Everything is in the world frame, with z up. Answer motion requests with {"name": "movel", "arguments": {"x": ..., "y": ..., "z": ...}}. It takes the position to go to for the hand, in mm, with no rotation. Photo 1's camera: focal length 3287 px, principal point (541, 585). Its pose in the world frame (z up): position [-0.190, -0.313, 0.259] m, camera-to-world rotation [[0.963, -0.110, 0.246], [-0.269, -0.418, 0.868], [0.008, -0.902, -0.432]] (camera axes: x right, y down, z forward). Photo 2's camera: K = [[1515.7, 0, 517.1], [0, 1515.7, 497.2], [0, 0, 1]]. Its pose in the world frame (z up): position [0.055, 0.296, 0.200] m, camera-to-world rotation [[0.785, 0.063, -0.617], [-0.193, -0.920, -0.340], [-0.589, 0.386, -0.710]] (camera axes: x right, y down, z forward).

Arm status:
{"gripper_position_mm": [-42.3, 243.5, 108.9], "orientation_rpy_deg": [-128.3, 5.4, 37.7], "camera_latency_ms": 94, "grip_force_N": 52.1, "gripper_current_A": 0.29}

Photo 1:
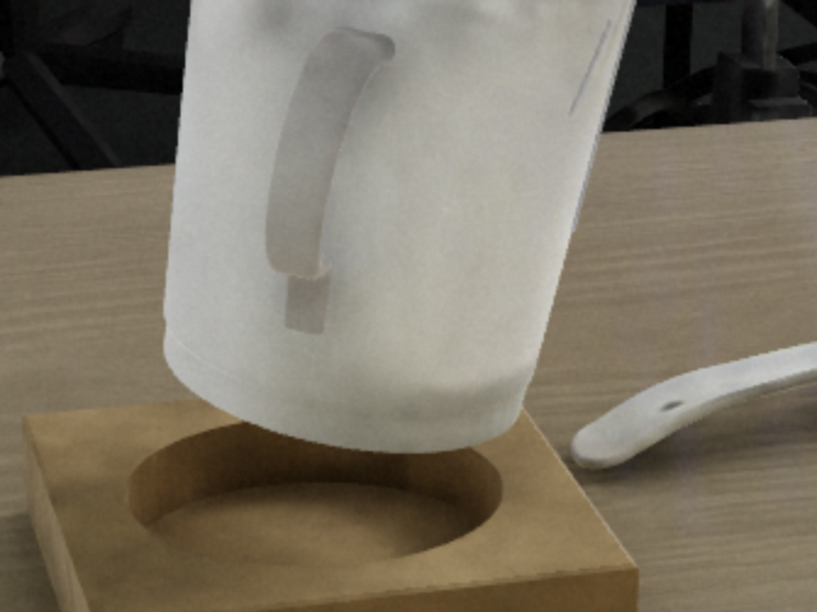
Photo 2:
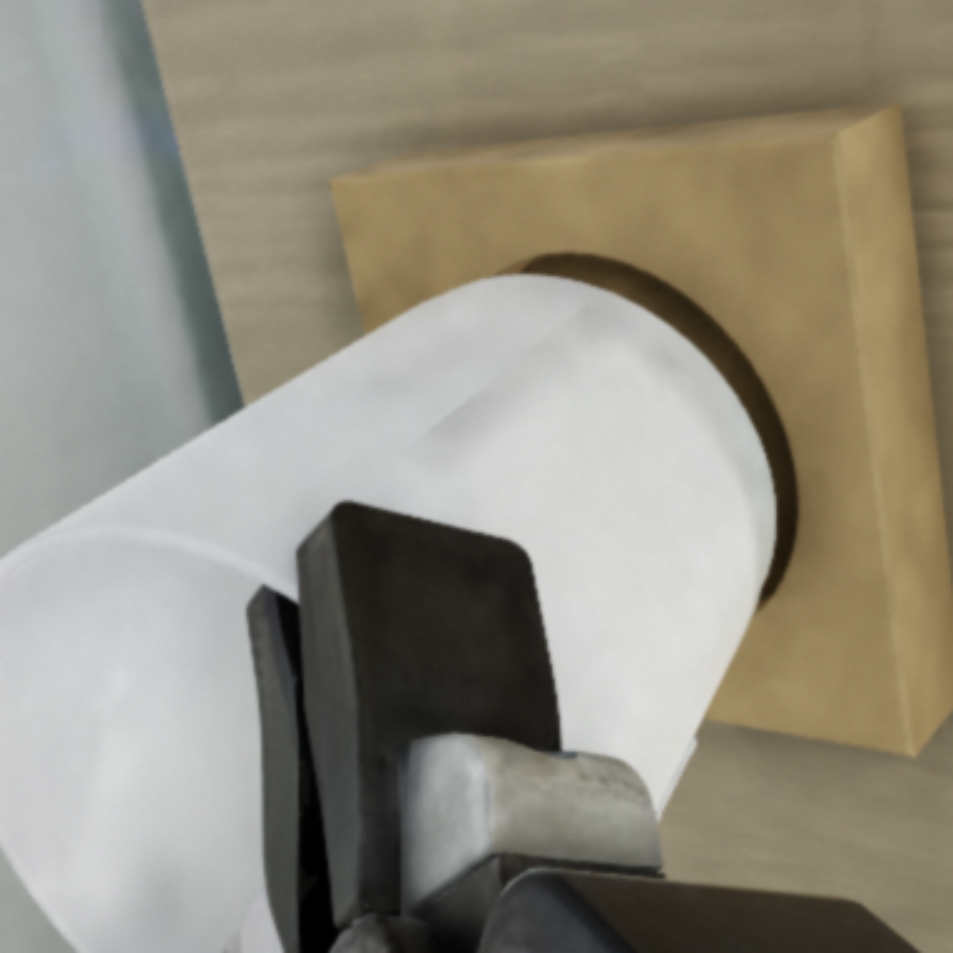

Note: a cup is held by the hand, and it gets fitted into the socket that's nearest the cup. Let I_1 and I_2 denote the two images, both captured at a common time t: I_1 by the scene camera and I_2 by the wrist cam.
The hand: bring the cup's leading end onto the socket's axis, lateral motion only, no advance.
{"name": "movel", "arguments": {"x": -48.8, "y": 239.2, "z": 108.9}}
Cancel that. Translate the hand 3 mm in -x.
{"name": "movel", "arguments": {"x": -45.3, "y": 243.5, "z": 108.9}}
